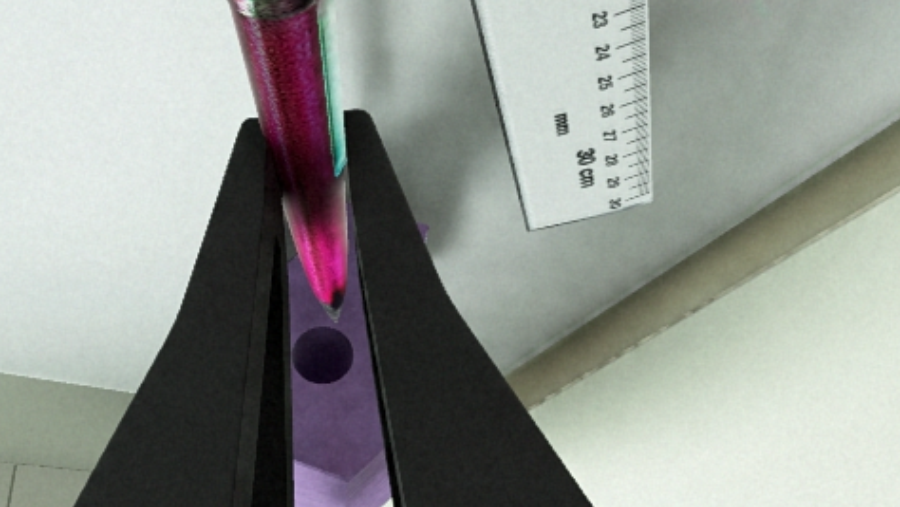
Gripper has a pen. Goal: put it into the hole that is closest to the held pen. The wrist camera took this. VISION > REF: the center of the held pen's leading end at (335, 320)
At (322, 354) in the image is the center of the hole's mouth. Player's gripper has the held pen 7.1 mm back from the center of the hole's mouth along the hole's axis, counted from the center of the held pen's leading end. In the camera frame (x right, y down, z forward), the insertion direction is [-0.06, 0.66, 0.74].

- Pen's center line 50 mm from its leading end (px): (319, 230)
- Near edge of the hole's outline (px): (320, 384)
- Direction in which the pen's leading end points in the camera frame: [0.02, 0.50, 0.86]
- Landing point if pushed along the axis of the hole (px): (334, 335)
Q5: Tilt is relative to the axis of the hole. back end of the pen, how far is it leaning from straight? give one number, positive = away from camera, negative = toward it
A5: -12°
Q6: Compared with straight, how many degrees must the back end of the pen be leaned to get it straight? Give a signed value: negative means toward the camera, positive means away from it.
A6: +12°
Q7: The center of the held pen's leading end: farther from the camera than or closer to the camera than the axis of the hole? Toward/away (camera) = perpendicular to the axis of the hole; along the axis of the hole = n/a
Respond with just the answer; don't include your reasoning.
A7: Farther
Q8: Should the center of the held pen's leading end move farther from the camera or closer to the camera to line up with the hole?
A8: Closer
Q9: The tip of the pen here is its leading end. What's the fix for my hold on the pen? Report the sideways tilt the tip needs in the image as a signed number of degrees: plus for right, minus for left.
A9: -4°
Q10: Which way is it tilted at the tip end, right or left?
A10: right
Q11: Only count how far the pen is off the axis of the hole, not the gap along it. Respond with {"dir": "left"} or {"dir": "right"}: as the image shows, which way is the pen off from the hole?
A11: {"dir": "right"}
